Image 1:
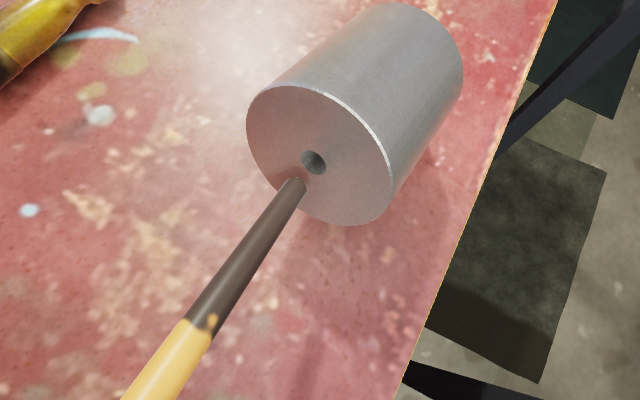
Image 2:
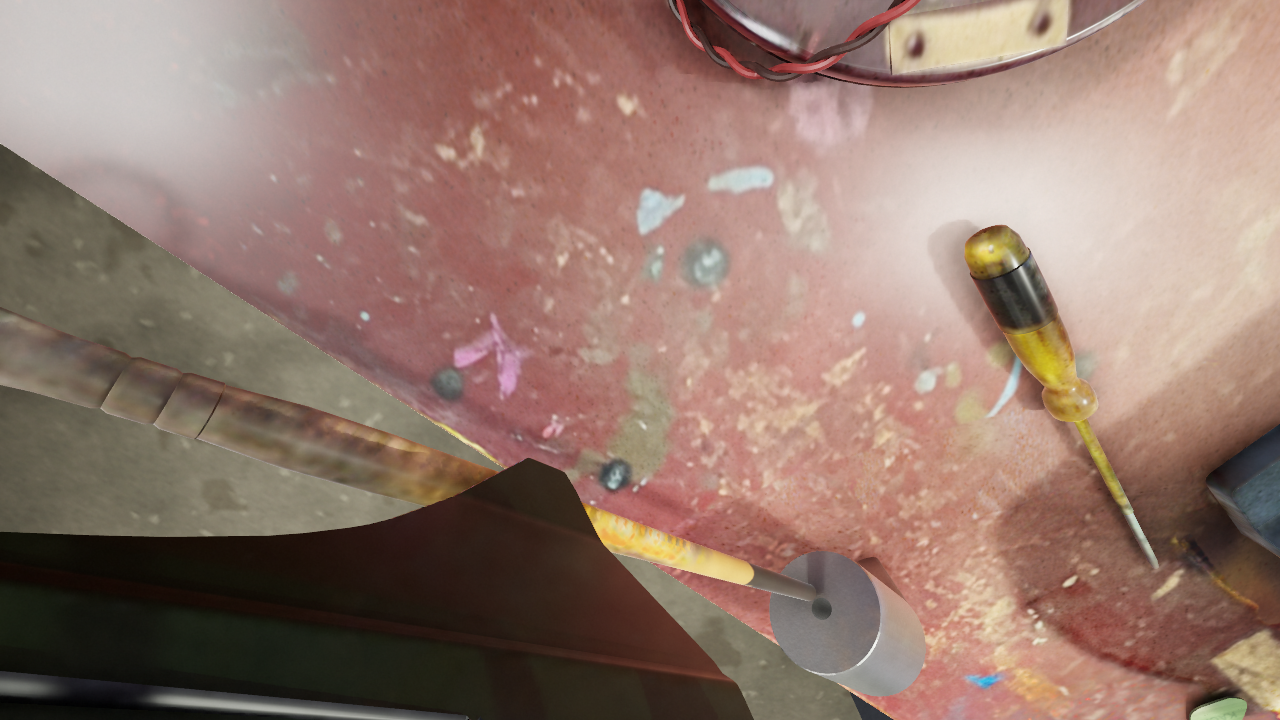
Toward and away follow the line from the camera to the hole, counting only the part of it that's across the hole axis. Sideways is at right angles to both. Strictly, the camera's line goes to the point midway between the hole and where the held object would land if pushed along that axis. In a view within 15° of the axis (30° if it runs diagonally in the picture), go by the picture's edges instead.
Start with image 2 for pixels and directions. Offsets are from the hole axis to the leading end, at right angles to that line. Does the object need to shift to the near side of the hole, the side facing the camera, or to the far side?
near
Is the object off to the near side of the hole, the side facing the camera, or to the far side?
far
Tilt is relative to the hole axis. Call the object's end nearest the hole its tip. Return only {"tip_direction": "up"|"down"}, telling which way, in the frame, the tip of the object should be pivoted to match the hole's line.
{"tip_direction": "down"}
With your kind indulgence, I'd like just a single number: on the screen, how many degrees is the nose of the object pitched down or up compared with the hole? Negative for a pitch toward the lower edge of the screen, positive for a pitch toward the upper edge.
+7°
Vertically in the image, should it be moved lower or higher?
Lower
